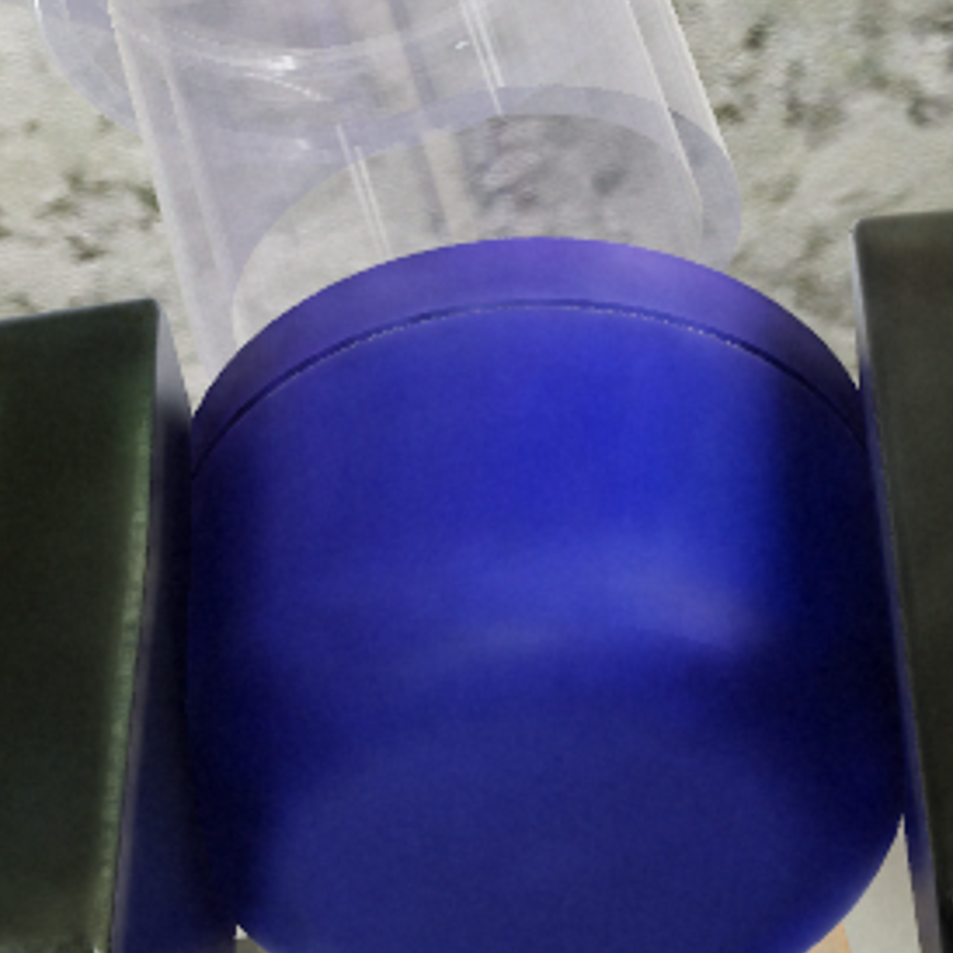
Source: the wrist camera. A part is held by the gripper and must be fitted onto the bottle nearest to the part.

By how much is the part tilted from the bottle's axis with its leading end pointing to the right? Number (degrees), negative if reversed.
10

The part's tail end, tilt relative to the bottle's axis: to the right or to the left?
left
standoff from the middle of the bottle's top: 10.2 mm
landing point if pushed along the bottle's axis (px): (470, 313)
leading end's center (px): (526, 494)

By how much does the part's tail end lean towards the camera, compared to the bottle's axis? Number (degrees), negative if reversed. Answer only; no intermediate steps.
13

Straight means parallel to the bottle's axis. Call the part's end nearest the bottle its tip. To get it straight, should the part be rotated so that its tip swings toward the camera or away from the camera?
Toward the camera
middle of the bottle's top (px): (469, 277)
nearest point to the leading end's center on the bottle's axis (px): (526, 460)
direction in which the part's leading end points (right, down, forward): [-0.01, -0.72, 0.70]

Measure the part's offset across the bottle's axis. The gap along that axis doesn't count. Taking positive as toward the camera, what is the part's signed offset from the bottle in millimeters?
-2.6 mm

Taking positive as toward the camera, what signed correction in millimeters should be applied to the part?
+2.6 mm
